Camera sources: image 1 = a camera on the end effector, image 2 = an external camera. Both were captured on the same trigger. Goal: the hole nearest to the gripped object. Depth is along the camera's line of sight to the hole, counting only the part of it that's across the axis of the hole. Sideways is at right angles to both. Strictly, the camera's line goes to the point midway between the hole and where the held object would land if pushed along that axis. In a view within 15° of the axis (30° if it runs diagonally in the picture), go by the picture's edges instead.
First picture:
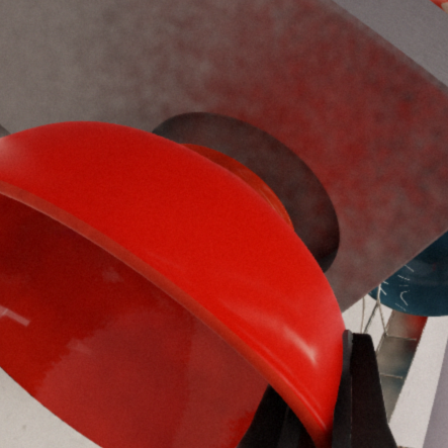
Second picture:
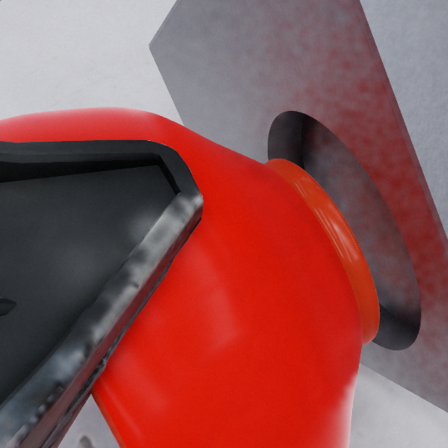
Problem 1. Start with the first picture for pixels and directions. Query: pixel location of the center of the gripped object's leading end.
(214, 216)
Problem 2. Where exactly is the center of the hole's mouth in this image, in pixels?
(234, 208)
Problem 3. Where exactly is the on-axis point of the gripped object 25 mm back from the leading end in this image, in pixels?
(167, 279)
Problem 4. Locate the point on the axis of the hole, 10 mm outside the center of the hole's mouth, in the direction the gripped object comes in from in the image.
(216, 232)
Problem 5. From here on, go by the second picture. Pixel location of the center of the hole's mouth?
(334, 234)
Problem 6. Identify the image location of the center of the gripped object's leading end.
(318, 250)
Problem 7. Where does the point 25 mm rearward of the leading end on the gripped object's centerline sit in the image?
(229, 298)
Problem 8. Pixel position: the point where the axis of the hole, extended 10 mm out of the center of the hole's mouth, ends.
(298, 253)
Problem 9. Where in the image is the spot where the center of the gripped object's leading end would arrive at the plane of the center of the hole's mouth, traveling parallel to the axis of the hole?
(333, 243)
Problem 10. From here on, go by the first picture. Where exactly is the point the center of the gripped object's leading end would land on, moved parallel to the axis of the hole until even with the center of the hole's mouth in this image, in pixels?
(222, 206)
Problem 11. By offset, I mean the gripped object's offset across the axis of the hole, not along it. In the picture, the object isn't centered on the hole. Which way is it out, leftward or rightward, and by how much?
Leftward, 2.9 mm
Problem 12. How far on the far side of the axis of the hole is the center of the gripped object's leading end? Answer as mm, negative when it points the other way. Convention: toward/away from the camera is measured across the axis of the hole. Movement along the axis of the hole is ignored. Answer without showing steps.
+2.7
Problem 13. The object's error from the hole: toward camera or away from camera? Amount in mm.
Away from camera, 2.7 mm.
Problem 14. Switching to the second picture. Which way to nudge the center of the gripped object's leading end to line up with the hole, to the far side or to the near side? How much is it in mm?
3.6 mm to the near side
